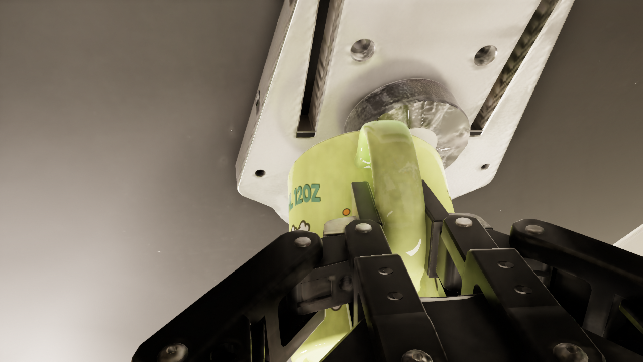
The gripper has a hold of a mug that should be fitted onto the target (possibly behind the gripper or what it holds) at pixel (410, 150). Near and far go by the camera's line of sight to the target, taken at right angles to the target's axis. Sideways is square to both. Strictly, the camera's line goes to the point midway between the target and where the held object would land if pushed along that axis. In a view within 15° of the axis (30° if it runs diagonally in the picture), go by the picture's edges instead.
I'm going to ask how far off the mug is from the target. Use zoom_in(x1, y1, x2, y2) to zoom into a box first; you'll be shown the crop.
zoom_in(180, 0, 540, 360)
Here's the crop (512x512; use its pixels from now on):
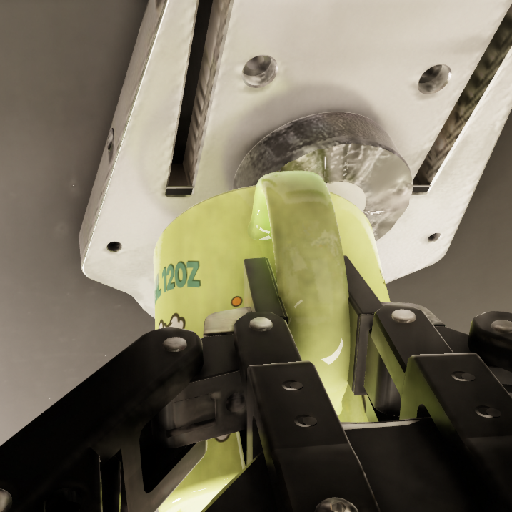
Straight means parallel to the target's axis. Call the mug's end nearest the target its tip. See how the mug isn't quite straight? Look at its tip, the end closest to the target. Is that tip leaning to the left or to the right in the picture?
Right
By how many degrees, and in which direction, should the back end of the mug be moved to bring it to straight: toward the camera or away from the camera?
2°, toward the camera
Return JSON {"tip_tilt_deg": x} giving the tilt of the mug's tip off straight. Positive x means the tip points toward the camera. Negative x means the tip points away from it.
{"tip_tilt_deg": 2}
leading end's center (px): (262, 254)
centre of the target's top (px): (327, 214)
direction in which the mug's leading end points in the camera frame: [-0.05, -0.82, 0.57]
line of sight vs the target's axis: 51°
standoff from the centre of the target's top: 11.3 mm
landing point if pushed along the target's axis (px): (255, 234)
